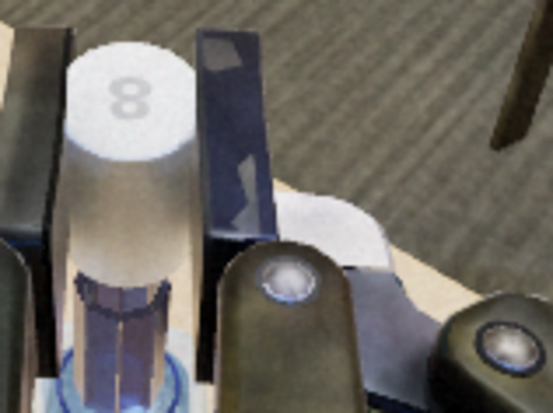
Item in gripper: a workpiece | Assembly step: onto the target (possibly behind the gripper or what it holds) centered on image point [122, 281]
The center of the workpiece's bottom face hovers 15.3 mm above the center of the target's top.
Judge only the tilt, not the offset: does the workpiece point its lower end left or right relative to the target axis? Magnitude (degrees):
Right, 1 deg

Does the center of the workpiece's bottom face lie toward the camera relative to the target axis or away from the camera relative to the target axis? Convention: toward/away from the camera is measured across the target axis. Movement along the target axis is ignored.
Toward

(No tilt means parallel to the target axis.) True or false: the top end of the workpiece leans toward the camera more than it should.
True

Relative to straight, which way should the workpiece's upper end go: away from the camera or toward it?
Its upper end should go away from the camera.

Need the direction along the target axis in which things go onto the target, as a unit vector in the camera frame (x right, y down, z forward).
[0.00, 0.76, 0.65]

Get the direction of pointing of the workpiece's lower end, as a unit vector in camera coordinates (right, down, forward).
[0.02, 0.64, 0.77]

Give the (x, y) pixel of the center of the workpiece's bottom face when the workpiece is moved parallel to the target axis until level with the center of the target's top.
(124, 300)

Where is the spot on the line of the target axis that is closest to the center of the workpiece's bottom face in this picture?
(125, 207)
